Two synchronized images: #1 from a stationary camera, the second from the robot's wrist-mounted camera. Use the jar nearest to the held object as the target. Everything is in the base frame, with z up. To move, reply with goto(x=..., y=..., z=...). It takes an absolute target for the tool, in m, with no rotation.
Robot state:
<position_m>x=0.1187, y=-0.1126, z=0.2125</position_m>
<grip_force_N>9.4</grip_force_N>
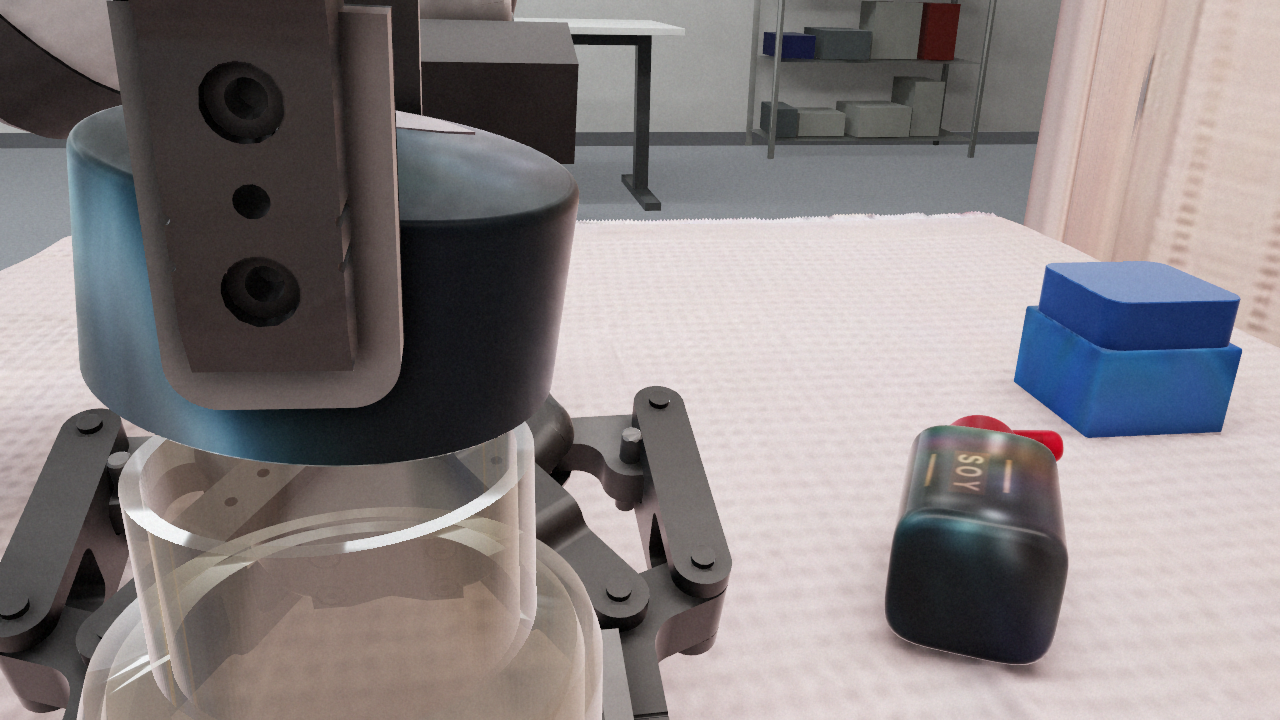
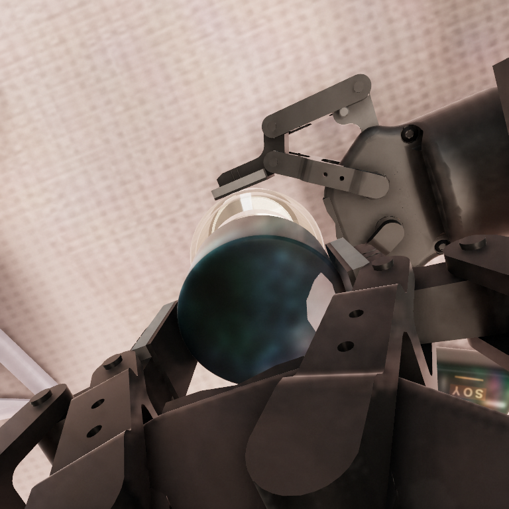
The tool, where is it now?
x=0.1187, y=-0.1126, z=0.2125
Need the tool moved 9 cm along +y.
goto(x=0.1187, y=-0.0226, z=0.2125)
